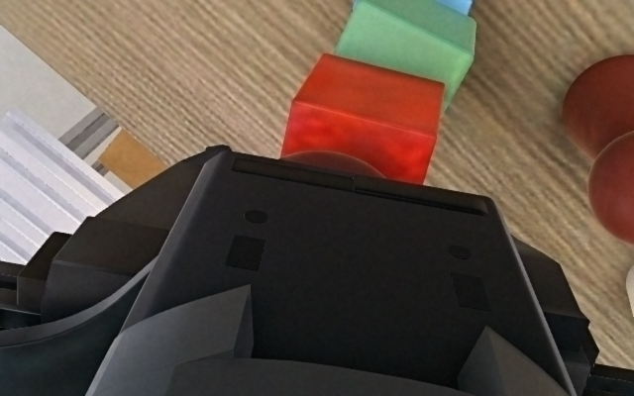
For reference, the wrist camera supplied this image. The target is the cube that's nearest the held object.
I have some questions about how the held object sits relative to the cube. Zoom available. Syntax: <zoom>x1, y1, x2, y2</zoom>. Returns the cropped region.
<zoom>140, 30, 470, 360</zoom>
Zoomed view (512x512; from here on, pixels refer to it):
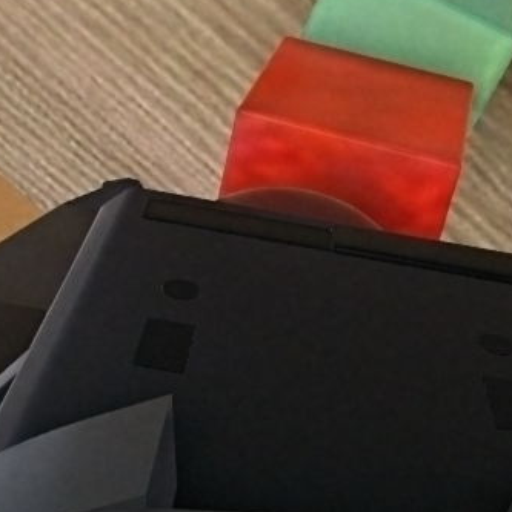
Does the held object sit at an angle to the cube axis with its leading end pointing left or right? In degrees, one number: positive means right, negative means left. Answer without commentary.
-9
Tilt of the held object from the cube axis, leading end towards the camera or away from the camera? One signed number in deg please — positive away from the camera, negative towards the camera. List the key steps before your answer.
If it were straight, the held object would be seen about 32° from end-on
It's seen about 46° from end-on
Its rear end leans 46 - 32 = 14° away from the camera, so its leading end points towards the camera
=> -14
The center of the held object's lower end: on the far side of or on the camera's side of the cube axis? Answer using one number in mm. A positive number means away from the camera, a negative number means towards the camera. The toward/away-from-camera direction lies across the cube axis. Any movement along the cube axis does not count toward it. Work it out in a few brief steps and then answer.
Leading end at [287, 270], cube at [323, 237]
Gap along the axis ≈ 9.3 mm
Pushed straight on, it lands at [302, 235]
Its miss has a component of 6.0 px away from the camera
Scale that way ≈ 6.66 px/mm
Offset = 6.0 / 6.66 = 0.9 mm
=> 0.9
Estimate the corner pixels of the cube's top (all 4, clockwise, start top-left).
[235, 102], [469, 168], [404, 360], [194, 298]
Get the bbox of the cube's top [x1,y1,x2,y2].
[194, 102, 469, 360]
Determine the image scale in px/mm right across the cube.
7.7
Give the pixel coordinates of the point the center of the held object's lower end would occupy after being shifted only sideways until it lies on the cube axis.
[310, 272]
